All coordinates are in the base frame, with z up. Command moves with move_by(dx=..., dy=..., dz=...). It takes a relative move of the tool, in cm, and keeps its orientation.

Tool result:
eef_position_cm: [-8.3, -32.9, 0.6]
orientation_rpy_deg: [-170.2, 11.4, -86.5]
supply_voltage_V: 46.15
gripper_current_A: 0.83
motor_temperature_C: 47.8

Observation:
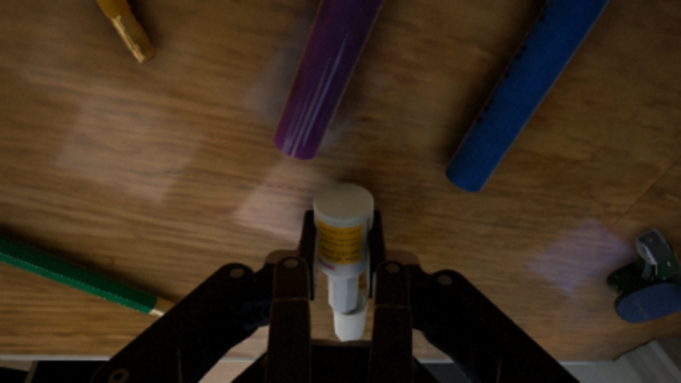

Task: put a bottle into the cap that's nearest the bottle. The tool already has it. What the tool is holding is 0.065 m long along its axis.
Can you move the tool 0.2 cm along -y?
move_by(dx=0.0, dy=-0.2, dz=0.0)
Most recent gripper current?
0.83 A
